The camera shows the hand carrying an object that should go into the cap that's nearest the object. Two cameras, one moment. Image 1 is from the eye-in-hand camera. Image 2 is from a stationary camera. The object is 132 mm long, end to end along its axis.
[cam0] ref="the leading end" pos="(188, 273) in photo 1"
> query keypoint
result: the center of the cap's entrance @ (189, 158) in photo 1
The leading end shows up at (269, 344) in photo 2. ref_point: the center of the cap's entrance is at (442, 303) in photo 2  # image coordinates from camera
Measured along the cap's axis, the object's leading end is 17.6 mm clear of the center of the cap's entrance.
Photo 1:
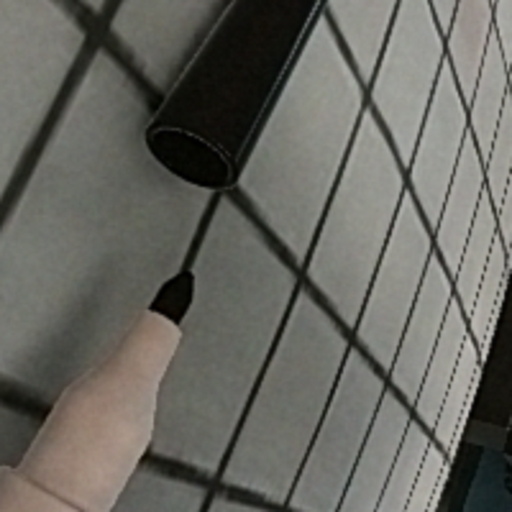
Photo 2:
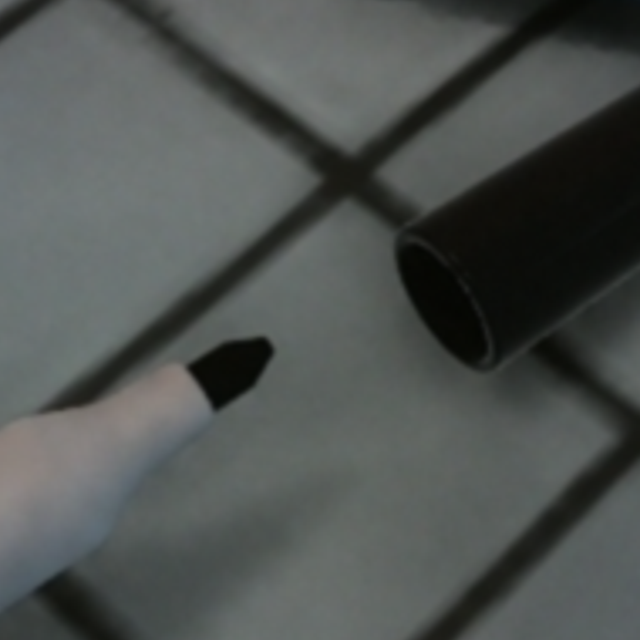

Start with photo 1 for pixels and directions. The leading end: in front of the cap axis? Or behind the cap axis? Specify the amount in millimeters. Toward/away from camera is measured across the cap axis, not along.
7.1 mm in front
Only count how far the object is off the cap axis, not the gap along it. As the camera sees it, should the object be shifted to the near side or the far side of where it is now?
the far side
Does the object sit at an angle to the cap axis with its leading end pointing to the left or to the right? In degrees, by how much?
1° right
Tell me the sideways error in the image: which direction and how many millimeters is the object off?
Right, 7.3 mm
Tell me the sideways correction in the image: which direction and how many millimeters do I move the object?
Left, 7.3 mm
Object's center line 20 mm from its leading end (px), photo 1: (107, 413)
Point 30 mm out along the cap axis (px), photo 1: (84, 340)
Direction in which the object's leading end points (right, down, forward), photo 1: [0.48, -0.80, 0.35]
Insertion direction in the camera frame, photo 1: [0.47, -0.81, 0.36]
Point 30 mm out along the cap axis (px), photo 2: (158, 489)
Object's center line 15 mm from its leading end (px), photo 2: (111, 447)
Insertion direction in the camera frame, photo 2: [0.80, -0.54, 0.27]
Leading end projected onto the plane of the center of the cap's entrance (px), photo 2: (442, 233)
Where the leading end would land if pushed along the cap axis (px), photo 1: (248, 163)
